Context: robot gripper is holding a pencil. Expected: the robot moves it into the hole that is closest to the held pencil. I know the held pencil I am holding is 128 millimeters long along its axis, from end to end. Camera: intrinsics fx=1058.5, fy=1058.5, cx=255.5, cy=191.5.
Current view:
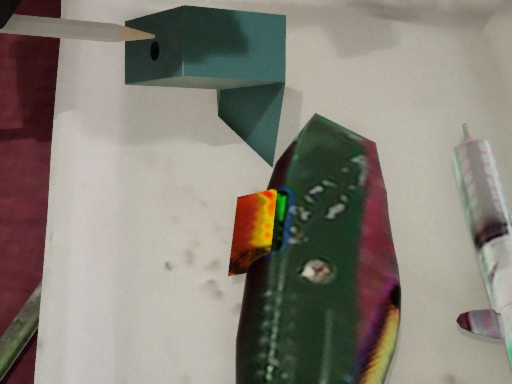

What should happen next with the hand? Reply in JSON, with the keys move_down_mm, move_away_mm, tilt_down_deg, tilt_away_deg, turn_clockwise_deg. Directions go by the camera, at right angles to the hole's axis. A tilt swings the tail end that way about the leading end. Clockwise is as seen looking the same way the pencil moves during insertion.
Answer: {"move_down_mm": 4.8, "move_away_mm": 4.0, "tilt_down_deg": 0, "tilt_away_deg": -1, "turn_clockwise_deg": 0}
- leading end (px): (154, 36)
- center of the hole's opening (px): (154, 50)
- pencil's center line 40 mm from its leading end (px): (40, 26)
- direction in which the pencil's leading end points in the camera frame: [0.85, 0.00, 0.52]
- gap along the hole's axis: 2.5 mm
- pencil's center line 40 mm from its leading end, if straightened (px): (41, 27)
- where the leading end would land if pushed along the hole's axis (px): (160, 37)
